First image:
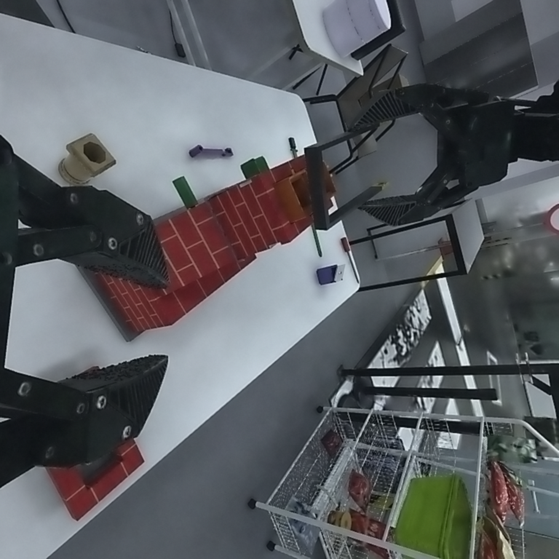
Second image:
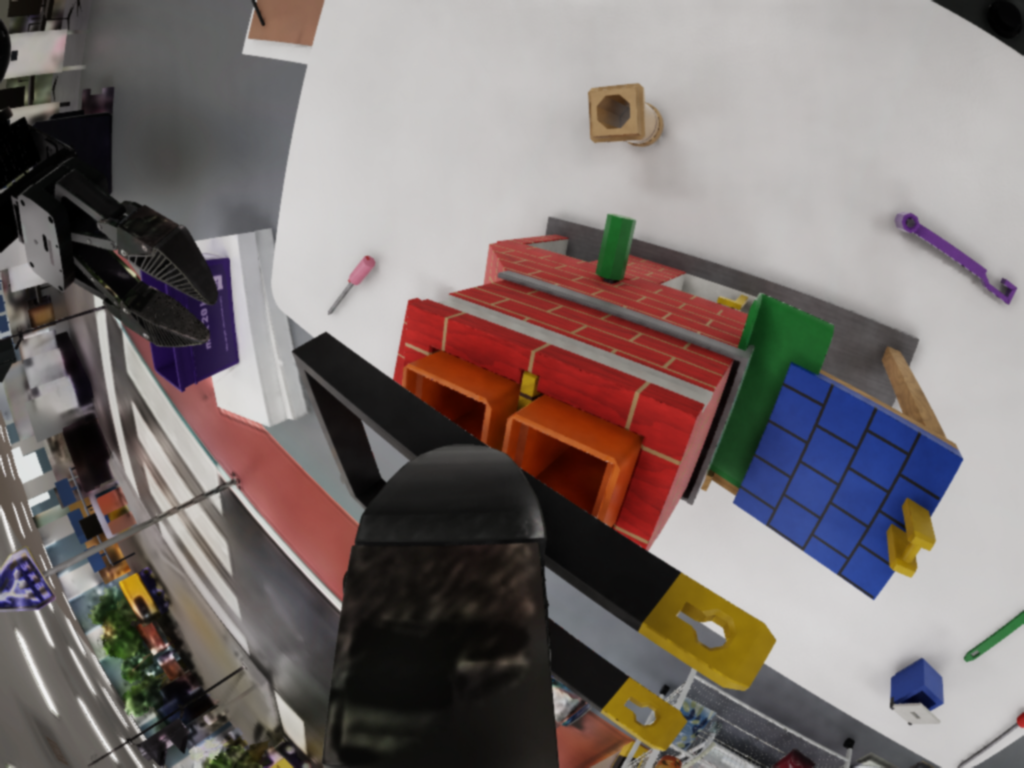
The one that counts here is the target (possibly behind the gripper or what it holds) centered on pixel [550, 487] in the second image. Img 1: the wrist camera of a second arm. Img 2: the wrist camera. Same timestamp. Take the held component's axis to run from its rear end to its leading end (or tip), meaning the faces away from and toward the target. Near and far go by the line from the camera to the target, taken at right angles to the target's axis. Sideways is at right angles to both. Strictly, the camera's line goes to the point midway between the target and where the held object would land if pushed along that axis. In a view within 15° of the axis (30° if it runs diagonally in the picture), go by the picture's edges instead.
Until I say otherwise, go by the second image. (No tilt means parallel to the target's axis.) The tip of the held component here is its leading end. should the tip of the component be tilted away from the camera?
yes
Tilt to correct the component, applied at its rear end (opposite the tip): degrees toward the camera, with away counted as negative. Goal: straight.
20°
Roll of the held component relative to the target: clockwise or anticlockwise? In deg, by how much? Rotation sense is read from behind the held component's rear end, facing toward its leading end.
0 degrees
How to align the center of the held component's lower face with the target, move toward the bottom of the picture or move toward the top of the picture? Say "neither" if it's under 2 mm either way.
neither
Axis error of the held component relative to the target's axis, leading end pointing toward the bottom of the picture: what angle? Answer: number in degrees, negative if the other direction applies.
0
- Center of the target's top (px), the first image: (324, 180)
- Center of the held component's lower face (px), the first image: (348, 169)
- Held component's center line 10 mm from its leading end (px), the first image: (356, 169)
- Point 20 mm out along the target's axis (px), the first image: (340, 173)
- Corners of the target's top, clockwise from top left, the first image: (309, 166), (324, 158), (338, 193), (324, 203)
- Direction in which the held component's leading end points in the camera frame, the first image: [-0.78, -0.16, 0.60]
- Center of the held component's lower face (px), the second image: (498, 531)
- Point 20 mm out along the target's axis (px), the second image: (518, 516)
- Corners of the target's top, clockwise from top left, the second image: (507, 409), (623, 461), (590, 560), (491, 506)
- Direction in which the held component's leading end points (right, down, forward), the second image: [0.68, -0.50, 0.54]
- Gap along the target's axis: 0.0305 m
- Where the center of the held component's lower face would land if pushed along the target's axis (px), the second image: (549, 485)
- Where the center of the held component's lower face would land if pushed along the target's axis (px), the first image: (324, 180)
